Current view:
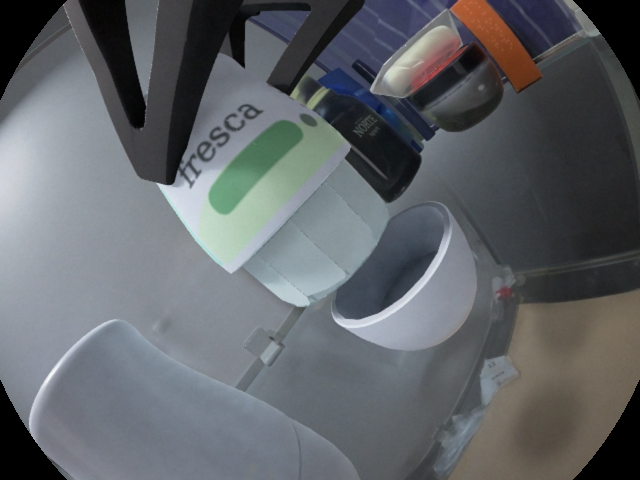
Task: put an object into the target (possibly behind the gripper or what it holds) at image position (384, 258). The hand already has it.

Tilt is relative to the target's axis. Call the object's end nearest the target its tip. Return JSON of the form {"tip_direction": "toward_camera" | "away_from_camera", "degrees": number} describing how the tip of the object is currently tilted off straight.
{"tip_direction": "away_from_camera", "degrees": 3}

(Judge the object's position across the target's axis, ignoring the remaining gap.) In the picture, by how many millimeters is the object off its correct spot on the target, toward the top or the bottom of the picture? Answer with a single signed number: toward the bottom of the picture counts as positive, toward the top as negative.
+9.6 mm

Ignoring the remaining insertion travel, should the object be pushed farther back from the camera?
No.

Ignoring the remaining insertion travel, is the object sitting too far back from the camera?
Yes.

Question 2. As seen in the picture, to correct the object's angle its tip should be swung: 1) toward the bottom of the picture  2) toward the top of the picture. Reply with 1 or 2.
2

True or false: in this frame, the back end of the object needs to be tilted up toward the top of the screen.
False
